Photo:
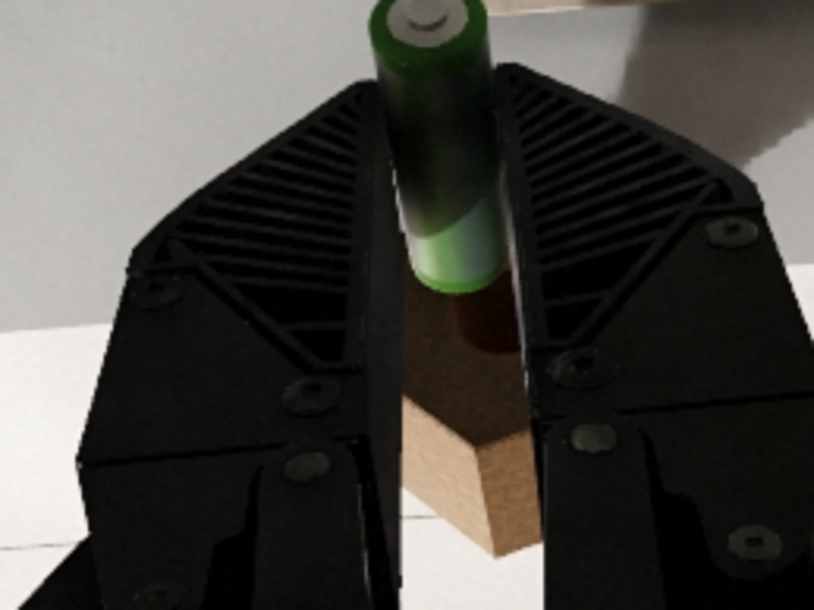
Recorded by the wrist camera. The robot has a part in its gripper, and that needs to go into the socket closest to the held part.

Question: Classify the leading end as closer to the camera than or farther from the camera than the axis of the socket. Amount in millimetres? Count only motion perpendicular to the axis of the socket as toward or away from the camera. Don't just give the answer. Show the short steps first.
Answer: Leading end at (459, 255), socket at (503, 310)
Gap along the axis ≈ 16.0 mm
Pushed straight in, it lands at (470, 317)
Its miss has a component of 2.1 px closer to the camera
Scale that way ≈ 5.59 px/mm
Offset = 2.1 / 5.59 = 0.4 mm
Answer: Closer, 0.4 mm
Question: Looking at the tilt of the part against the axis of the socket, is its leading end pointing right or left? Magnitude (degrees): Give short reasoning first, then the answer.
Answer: Leading end at (459, 255)
50 mm back along its center line: (426, 10)
If it were straight, that would be at (415, 4)
The difference has a component of 9.9 px right
At about 8.63 px/mm, that's 9.9 / 8.63 = 1.1 mm
Its rear end leans asin(1.1 / 50) = 1° that way, so its leading end points left
Answer: Left, 1°
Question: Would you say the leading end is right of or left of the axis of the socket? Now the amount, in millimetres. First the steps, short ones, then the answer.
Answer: Leading end at (459, 255), socket at (503, 310)
Gap along the axis ≈ 16.0 mm
Pushed straight in, it lands at (470, 317)
Its miss has a component of 33.7 px left
Scale that way ≈ 6.69 px/mm
Offset = 33.7 / 6.69 = 5.0 mm
Answer: Left, 5.0 mm
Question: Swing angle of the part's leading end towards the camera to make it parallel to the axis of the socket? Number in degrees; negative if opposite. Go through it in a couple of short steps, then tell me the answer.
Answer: Leading end at (459, 255)
50 mm back along its center line: (426, 10)
If it were straight, that would be at (415, 4)
The difference has a component of 8.1 px closer to the camera
At about 6.05 px/mm, that's 8.1 / 6.05 = 1.3 mm
Its rear end leans asin(1.3 / 50) = 1° that way, so its leading end points farther from the camera
Answer: 1
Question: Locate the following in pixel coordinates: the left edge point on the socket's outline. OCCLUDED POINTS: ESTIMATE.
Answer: (453, 318)
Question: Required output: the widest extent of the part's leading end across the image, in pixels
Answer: 98 px
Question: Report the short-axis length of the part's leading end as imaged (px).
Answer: 81 px
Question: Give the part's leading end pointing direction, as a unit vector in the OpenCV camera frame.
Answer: [0.10, 0.62, 0.78]
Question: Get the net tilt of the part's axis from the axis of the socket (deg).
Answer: 2°
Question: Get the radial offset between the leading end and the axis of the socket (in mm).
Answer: 5.1 mm
